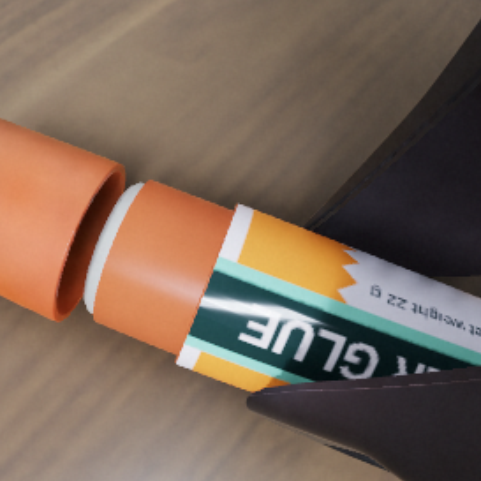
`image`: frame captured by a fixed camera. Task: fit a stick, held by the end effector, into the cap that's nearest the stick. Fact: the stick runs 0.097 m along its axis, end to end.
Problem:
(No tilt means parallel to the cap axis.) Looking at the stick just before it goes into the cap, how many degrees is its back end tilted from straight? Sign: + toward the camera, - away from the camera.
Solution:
+2°
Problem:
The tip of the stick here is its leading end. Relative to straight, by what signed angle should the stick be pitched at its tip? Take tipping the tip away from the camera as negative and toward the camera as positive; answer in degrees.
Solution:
+2°
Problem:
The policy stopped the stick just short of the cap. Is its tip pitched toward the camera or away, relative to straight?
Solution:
Its tip is pitched away from the camera.
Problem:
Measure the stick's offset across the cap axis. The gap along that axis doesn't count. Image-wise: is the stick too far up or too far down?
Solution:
Too far up
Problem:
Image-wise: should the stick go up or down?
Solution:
Down
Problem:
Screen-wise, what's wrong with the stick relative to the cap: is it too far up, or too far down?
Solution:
It's too far up on the screen.
